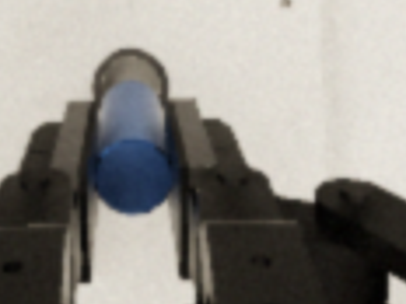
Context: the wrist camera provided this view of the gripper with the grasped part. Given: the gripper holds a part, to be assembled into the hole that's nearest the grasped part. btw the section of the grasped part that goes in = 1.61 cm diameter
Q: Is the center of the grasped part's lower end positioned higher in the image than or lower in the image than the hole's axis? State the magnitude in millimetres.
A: Lower, 5.7 mm

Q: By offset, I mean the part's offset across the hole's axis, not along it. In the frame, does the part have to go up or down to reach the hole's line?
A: It has to go up in the frame.

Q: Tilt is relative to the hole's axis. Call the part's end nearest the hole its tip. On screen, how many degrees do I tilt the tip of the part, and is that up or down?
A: 14°, down

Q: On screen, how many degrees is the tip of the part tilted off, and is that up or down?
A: 14°, up
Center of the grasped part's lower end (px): (130, 107)
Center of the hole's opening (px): (130, 86)
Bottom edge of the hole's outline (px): (130, 116)
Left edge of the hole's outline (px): (100, 86)
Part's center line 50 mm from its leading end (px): (132, 178)
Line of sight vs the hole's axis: 1 degree
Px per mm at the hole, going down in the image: 3.6

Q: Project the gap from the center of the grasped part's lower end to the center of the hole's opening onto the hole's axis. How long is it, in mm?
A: Hard to tell when looking along the axis: about 0 to 8 mm. A side view would help.
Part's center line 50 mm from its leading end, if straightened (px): (126, 119)
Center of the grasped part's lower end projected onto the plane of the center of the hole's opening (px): (131, 106)
